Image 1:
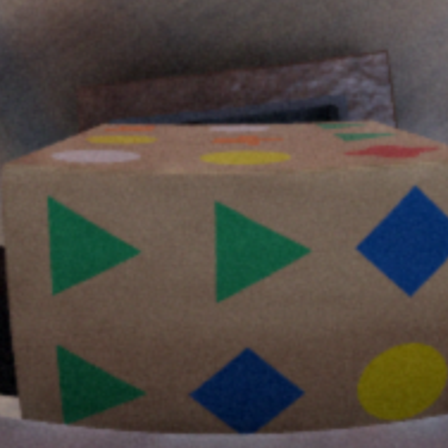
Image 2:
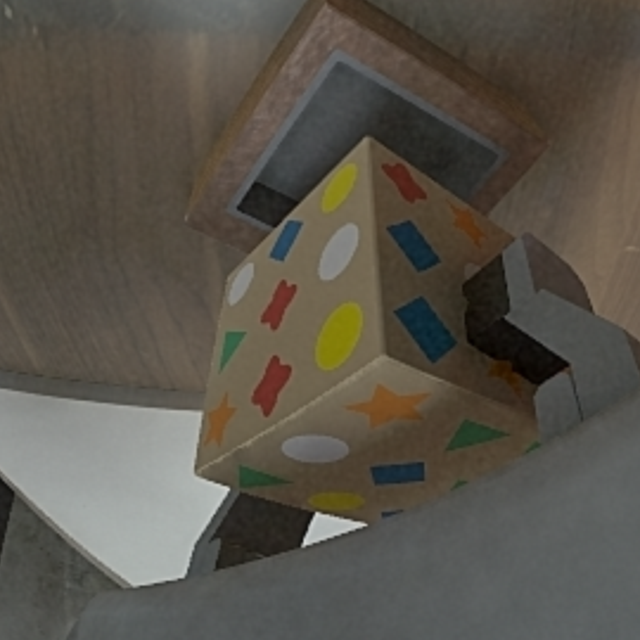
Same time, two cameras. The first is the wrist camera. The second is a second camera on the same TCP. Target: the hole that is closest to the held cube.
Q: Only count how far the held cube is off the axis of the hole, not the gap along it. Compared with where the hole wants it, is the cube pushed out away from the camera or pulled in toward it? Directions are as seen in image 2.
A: Pushed out
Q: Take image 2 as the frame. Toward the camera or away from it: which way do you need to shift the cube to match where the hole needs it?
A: Toward
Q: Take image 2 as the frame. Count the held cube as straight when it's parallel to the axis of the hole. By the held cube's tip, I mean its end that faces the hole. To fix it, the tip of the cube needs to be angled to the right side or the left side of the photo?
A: It needs to be angled to the left side.
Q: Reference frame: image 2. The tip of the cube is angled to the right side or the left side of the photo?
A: It is angled to the right side.
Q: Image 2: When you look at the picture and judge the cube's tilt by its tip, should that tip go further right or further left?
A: The tip should go further left.
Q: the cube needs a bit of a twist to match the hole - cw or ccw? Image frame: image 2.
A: ccw
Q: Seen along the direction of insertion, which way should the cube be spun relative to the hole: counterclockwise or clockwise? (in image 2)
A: It should be spun counterclockwise.
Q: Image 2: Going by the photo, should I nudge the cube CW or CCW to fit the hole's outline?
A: Nudge it 6° CCW.
